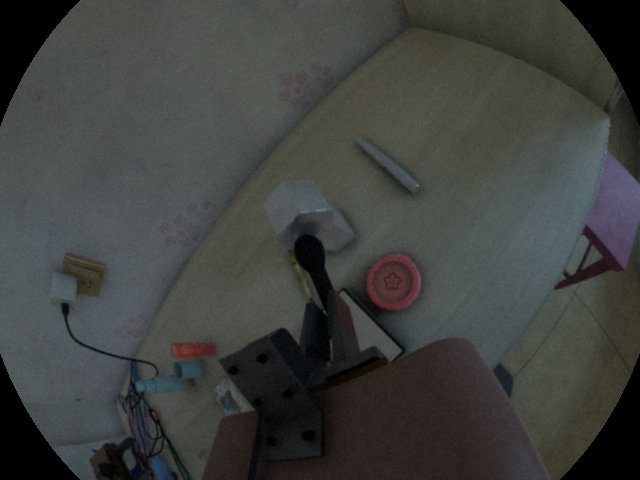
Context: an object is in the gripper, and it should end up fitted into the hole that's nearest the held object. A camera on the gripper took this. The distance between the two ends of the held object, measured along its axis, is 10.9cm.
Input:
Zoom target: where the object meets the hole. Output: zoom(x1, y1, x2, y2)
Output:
zoom(250, 210, 380, 340)
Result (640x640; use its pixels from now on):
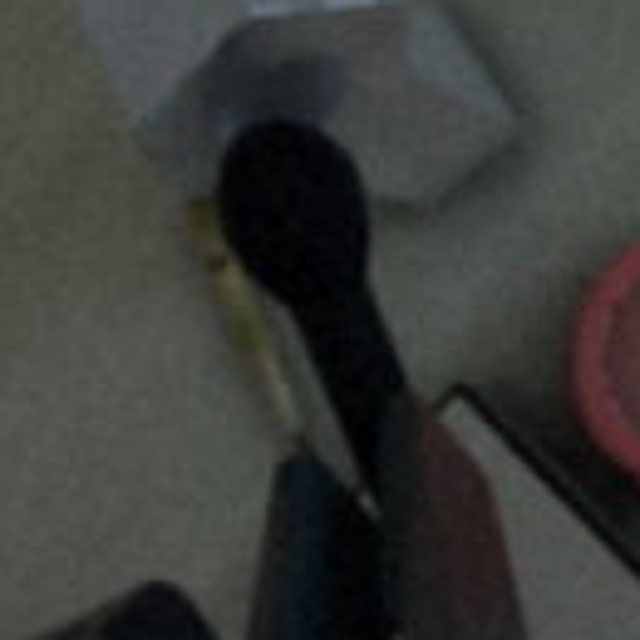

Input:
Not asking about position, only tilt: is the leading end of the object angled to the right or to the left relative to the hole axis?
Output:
right

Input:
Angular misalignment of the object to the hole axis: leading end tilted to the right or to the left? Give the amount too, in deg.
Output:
right, 5°
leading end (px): (260, 131)
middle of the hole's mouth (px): (284, 105)
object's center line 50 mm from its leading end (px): (356, 362)
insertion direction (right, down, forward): [-0.44, -0.77, 0.47]
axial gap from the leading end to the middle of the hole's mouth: 2.7 mm
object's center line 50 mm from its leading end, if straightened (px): (381, 356)
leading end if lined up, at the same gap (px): (290, 116)
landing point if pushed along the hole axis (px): (255, 120)
